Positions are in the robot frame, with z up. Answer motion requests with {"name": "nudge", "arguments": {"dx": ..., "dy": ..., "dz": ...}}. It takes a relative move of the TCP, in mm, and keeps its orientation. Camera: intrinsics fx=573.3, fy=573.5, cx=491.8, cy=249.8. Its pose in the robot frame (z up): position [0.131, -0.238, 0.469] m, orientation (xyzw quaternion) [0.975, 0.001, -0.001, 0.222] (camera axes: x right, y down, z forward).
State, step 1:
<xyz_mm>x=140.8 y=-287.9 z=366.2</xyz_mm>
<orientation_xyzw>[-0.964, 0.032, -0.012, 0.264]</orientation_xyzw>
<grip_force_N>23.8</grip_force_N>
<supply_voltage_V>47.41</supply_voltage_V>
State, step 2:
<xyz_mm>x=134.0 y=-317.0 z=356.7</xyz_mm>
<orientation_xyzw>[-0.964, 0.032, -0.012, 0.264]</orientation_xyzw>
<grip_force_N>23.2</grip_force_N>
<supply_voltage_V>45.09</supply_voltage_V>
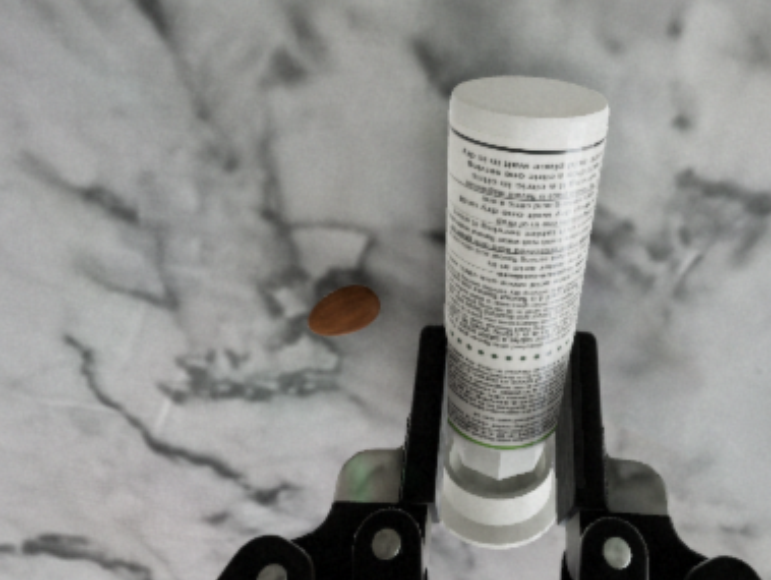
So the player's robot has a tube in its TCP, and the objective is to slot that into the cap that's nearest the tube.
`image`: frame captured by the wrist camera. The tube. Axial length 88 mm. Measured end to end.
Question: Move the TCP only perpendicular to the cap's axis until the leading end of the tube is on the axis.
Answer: {"name": "nudge", "arguments": {"dx": -0.1, "dy": -0.1, "dz": -2.2}}
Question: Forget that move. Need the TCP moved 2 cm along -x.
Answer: {"name": "nudge", "arguments": {"dx": -20.0, "dy": 0.0, "dz": 0.0}}
